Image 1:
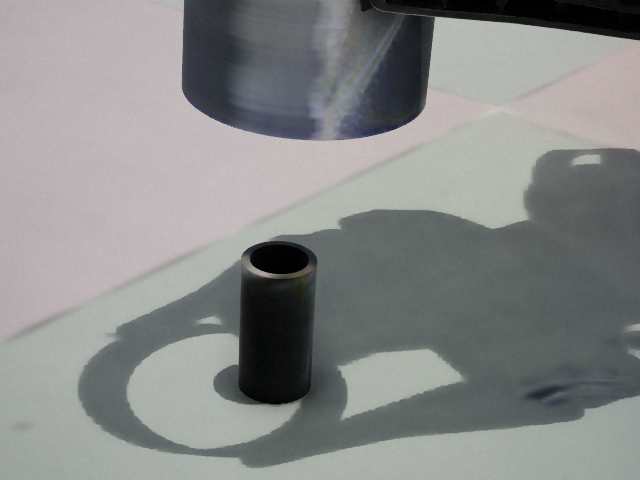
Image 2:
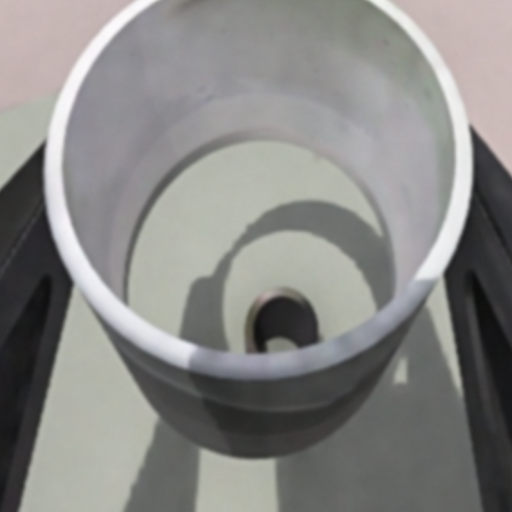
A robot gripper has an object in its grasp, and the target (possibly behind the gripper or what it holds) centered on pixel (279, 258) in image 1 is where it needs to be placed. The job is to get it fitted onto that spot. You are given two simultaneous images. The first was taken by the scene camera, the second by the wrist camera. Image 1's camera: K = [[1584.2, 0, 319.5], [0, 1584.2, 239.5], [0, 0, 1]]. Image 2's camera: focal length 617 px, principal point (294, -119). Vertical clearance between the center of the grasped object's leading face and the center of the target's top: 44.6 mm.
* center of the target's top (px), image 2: (281, 329)
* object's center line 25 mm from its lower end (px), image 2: (261, 217)
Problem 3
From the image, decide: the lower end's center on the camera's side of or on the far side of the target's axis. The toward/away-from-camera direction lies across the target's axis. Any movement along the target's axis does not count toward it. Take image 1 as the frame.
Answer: camera's side
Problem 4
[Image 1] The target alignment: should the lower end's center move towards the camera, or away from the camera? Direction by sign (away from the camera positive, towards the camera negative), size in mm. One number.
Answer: 3.1
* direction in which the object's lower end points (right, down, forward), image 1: [-0.07, 0.88, 0.47]
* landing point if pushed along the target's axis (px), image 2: (261, 337)
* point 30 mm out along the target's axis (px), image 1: (284, 143)
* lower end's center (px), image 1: (304, 90)
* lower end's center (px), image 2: (261, 268)
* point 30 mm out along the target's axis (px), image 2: (284, 285)
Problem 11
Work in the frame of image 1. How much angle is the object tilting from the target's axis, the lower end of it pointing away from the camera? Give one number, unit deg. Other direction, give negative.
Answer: -1
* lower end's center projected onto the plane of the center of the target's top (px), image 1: (295, 265)
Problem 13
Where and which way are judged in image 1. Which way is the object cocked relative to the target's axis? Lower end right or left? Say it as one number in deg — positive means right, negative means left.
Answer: -1
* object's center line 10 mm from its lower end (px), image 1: (307, 48)
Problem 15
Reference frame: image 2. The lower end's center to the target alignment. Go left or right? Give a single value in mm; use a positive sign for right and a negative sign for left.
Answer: 4.8
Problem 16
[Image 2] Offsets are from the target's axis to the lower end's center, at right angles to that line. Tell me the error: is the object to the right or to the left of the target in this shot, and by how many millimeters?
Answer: To the left, 4.8 millimeters
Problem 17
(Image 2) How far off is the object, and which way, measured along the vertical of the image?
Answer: 1.7 mm toward the bottom
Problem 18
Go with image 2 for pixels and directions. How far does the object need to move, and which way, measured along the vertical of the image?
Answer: 1.7 mm toward the top
